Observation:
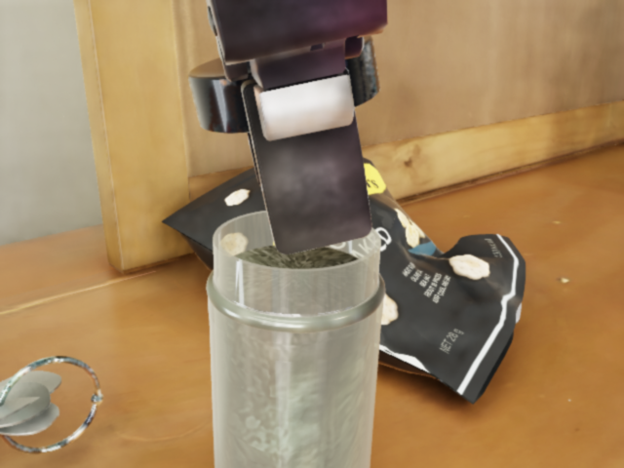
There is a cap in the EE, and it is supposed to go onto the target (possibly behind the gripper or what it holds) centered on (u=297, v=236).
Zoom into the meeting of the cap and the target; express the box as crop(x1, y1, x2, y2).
crop(160, 20, 470, 330)
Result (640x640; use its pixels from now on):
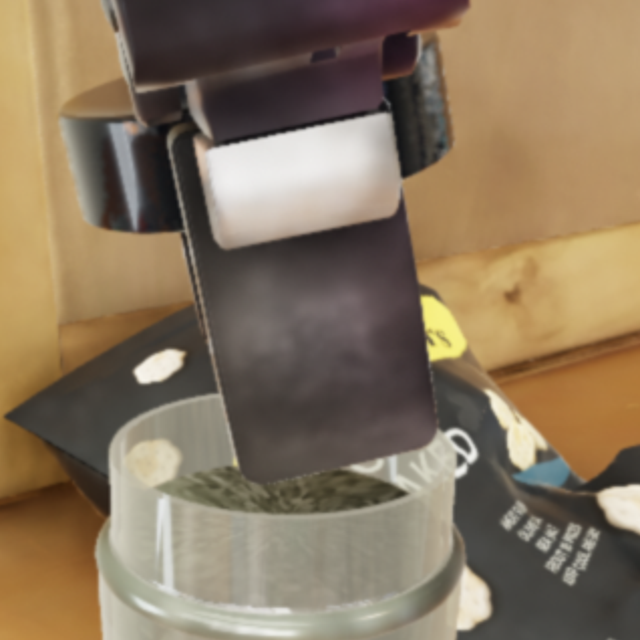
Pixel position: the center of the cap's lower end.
(267, 174)
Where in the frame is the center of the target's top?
(283, 446)
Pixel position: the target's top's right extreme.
(456, 449)
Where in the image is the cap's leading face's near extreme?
(267, 221)
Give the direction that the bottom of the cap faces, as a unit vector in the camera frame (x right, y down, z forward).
[0.19, 0.90, 0.40]
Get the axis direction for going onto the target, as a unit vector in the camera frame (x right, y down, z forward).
[-0.03, 0.93, 0.36]
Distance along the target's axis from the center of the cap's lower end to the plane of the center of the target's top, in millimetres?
29 mm
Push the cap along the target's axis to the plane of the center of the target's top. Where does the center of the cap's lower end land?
(264, 405)
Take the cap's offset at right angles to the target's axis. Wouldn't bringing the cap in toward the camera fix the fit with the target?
Yes
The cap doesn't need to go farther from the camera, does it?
No, it doesn't.
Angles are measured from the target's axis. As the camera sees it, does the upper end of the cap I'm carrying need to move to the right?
Yes
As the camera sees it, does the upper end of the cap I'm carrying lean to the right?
No
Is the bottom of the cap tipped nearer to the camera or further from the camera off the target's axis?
Further
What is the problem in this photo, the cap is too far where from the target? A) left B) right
A
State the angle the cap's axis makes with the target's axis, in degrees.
13
